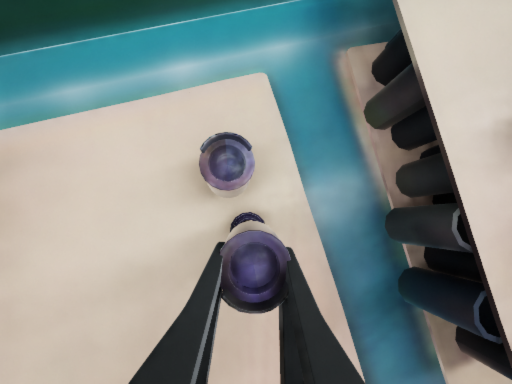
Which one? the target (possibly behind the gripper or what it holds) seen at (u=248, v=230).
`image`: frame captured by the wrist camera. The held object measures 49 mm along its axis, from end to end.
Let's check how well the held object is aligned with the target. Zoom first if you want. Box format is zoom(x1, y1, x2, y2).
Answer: zoom(200, 180, 310, 290)
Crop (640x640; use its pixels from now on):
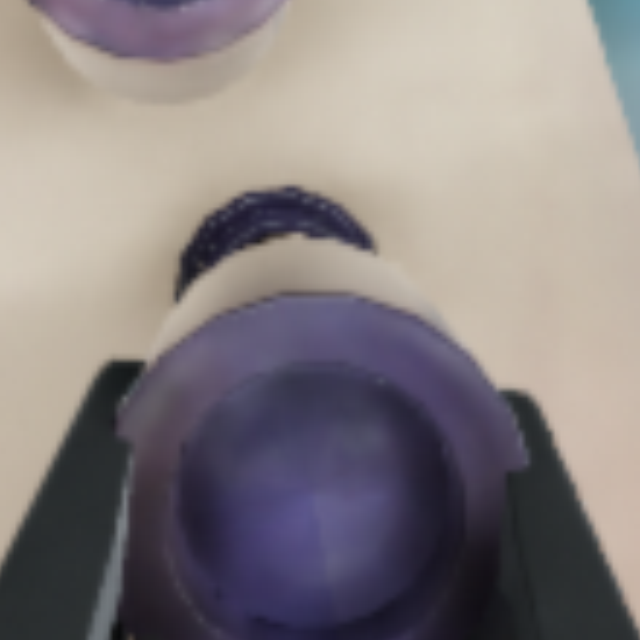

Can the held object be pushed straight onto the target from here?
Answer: Not yet. Tilt the held object's back end 4° right and 5° toward the top of the picture, pivoting on its leading end. Move the held object 8.4 mm toward the top of the picture. Then guide it straight on.
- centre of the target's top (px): [283, 295]
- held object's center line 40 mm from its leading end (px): [314, 502]
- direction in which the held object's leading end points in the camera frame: [-0.04, 0.03, 1.00]
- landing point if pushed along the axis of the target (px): [287, 370]
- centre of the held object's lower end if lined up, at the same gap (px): [297, 304]
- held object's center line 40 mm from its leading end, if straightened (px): [351, 452]
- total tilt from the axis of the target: 6°
